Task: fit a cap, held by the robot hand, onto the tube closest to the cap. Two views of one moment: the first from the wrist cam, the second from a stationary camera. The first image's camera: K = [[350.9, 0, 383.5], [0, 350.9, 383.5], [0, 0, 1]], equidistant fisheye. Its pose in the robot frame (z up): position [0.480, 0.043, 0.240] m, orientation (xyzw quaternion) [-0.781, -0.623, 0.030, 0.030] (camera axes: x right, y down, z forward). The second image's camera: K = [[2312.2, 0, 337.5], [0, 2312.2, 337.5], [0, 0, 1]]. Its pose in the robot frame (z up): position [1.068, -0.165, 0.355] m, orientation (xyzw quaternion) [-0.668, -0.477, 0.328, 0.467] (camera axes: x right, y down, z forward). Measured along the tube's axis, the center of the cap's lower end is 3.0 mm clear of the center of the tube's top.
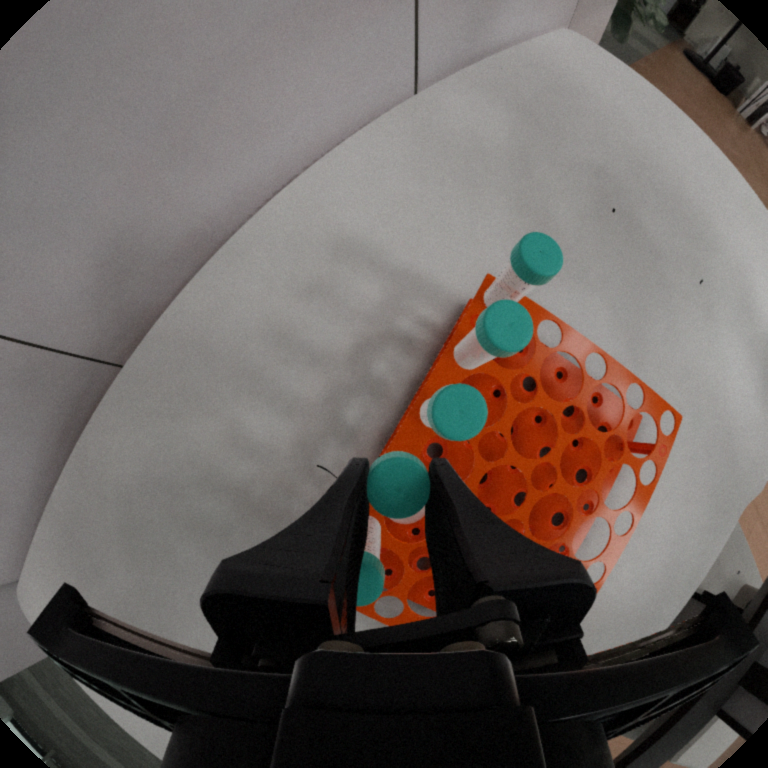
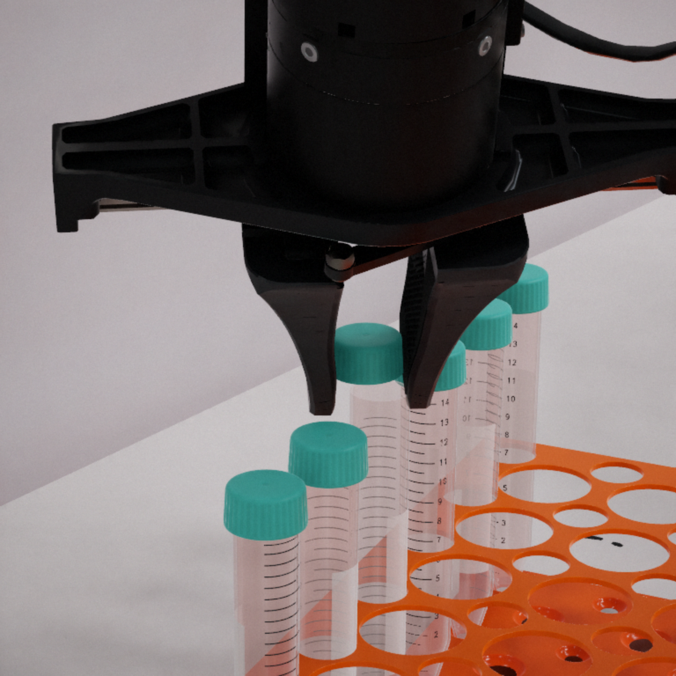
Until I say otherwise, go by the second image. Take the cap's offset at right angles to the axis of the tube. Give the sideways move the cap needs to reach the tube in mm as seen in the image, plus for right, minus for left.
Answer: +4 mm
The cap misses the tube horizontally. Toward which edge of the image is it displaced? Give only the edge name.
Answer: left
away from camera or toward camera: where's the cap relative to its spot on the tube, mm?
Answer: away from camera, 7 mm
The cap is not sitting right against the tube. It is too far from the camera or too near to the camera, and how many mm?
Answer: Too far from the camera, by 7 mm.
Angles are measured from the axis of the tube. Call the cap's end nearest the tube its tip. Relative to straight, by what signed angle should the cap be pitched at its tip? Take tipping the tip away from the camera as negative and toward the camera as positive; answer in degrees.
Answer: +2.2°
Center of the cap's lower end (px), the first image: (397, 481)
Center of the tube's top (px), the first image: (406, 501)
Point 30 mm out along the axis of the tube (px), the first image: (411, 528)
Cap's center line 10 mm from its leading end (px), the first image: (398, 488)
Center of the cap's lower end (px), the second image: (366, 370)
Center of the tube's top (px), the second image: (380, 390)
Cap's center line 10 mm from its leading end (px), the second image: (366, 337)
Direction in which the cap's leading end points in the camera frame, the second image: [0.00, 0.92, 0.38]
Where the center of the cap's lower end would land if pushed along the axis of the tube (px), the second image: (365, 380)
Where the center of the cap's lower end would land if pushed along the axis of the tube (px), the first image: (397, 480)
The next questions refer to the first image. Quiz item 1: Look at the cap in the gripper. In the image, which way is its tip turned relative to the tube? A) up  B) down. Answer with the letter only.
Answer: A
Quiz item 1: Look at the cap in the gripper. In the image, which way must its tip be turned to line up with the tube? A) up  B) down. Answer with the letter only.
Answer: B
